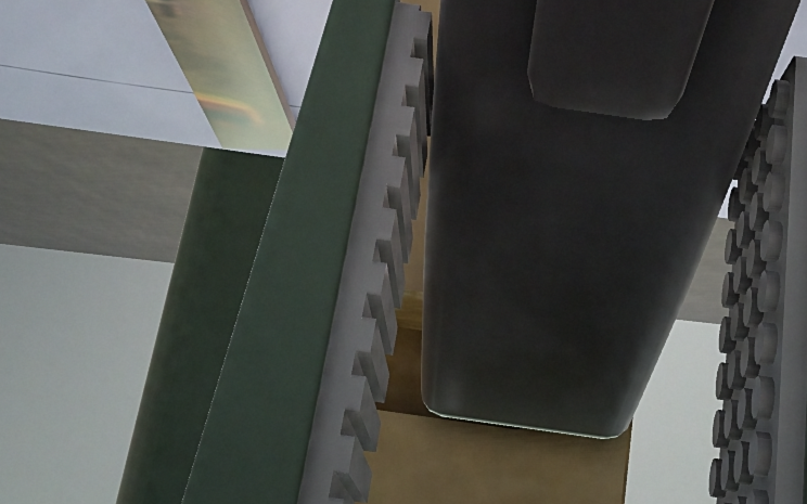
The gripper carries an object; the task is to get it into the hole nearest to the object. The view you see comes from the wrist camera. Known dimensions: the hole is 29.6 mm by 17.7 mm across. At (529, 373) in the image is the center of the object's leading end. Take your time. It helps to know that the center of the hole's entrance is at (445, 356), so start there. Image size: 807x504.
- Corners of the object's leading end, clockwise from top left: (438, 304), (633, 331), (624, 445), (419, 416)
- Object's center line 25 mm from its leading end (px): (544, 301)
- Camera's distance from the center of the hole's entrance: 18.8 cm
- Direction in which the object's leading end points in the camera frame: [-0.08, 0.55, 0.83]
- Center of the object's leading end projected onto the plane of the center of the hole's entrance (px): (526, 379)
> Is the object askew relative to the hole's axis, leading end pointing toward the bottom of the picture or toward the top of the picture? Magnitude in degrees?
12° down
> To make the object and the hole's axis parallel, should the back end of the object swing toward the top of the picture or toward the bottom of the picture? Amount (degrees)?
12° down
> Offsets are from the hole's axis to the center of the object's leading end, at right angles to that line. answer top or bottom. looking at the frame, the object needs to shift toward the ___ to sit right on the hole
top
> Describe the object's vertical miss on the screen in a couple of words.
Too far down
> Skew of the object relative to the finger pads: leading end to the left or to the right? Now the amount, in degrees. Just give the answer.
0°
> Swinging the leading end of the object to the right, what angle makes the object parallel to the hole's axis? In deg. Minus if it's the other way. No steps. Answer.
1
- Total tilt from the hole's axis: 12°
